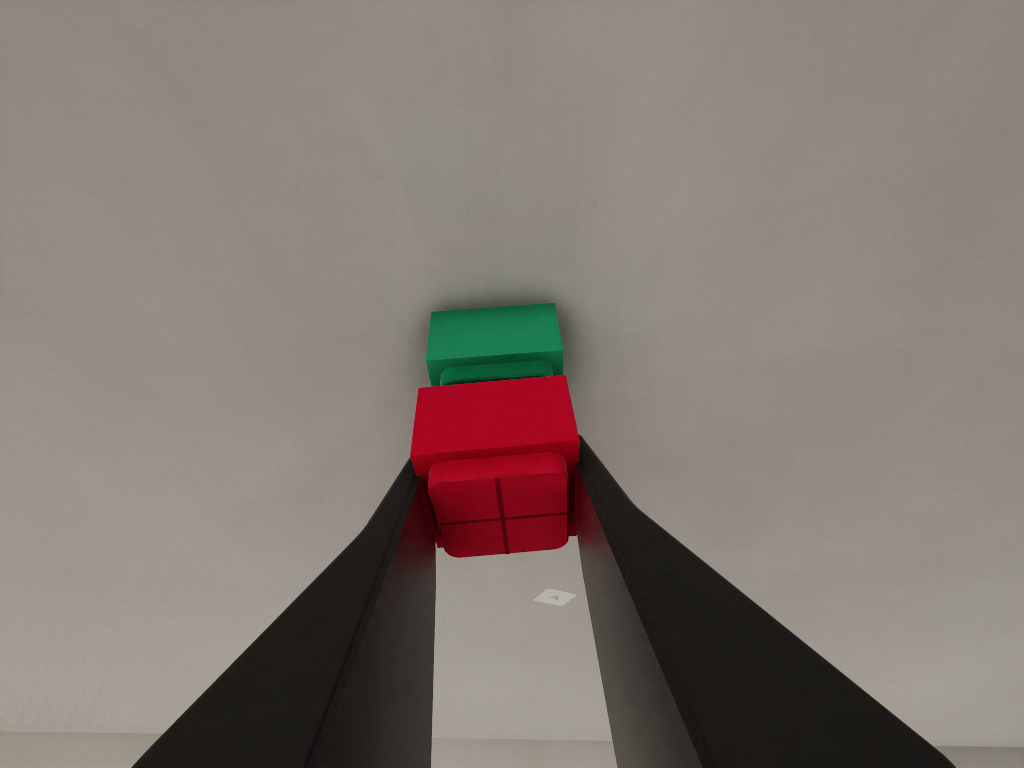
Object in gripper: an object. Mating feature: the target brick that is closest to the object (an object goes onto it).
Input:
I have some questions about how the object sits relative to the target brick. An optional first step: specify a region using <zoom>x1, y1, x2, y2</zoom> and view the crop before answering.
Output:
<zoom>340, 270, 610, 540</zoom>
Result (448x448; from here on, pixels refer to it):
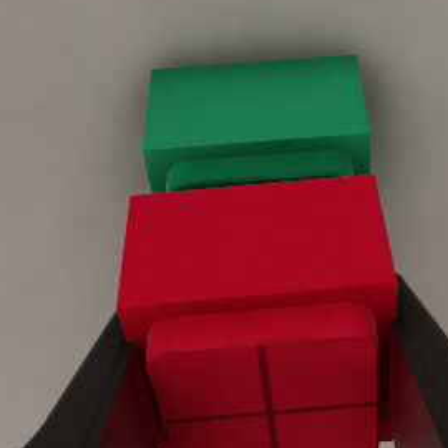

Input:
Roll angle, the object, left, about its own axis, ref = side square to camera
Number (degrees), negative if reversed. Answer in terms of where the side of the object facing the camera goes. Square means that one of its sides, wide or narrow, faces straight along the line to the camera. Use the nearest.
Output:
+3

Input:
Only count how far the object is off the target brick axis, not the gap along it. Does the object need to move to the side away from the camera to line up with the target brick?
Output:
Yes

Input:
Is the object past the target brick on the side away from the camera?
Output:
No

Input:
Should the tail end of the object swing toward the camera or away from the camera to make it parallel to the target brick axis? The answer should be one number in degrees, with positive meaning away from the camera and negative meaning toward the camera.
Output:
+3

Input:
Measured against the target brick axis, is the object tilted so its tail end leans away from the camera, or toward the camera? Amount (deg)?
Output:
toward, 3°
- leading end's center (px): (262, 269)
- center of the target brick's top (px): (265, 245)
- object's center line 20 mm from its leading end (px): (268, 385)
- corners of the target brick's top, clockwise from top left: (160, 184), (357, 170), (356, 296), (186, 309)
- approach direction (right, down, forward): [-0.05, -0.68, 0.73]
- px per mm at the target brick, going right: 6.8
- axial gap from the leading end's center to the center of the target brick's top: 5.6 mm
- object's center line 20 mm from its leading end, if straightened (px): (267, 390)
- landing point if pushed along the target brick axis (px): (261, 240)
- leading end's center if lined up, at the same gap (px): (267, 273)
